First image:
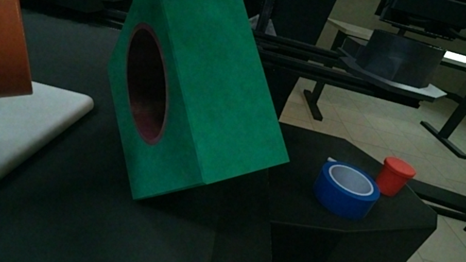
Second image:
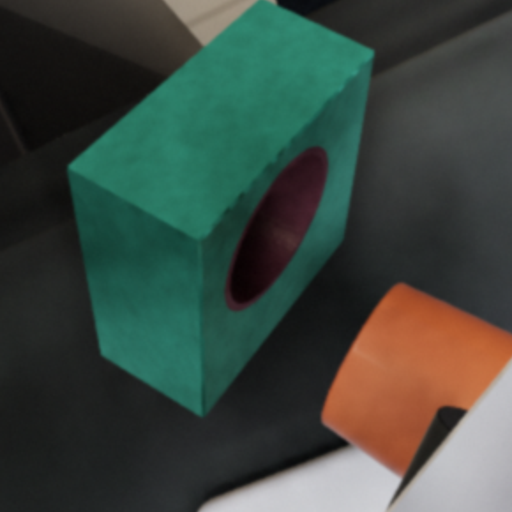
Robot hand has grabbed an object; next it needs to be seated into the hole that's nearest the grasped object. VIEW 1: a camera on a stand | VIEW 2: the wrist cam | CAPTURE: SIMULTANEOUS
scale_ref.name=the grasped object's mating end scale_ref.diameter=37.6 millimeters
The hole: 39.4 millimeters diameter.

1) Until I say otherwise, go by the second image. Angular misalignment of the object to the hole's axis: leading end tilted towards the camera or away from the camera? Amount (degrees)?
Towards, 1°
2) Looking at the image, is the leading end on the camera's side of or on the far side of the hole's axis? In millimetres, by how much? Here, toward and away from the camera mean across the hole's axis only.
Camera's side, 8.1 mm
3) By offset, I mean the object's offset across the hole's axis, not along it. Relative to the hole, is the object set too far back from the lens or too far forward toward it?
Too far forward toward the lens, 8.1 mm.
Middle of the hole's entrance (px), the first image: [143, 86]
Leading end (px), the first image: [24, 37]
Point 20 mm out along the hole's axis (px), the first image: [81, 87]
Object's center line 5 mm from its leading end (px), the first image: [3, 36]
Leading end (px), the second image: [362, 351]
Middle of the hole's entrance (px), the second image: [279, 229]
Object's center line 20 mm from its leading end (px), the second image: [444, 399]
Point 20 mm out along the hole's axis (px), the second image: [352, 269]
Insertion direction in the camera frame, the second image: [-0.86, -0.44, 0.25]
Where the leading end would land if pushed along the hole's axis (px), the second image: [237, 280]
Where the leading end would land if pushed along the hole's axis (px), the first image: [133, 45]
